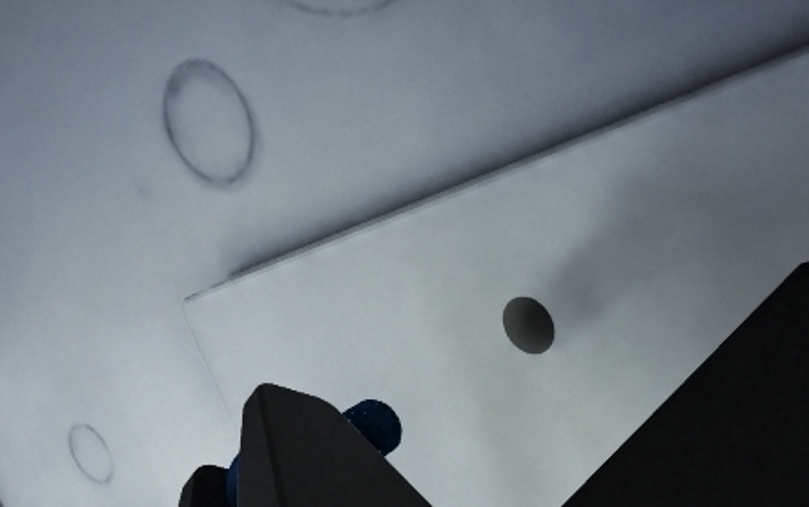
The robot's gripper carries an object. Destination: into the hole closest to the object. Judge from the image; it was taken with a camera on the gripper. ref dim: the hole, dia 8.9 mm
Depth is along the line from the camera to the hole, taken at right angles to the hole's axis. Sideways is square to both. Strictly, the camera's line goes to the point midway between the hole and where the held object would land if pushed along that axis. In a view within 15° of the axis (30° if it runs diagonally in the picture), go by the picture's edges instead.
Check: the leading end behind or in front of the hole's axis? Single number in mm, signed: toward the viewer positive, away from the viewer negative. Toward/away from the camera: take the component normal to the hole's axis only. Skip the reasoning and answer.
-9.8

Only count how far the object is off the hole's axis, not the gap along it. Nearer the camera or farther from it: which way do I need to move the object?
Nearer the camera.

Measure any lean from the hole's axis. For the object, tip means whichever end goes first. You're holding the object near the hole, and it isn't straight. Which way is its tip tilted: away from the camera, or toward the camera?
away

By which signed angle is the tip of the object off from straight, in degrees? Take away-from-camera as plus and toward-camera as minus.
+14°
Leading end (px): (376, 426)
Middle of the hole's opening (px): (527, 325)
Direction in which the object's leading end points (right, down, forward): [0.44, -0.23, 0.87]
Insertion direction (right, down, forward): [0.60, -0.35, 0.72]
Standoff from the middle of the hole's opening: 27.7 mm
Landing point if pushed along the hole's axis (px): (487, 353)
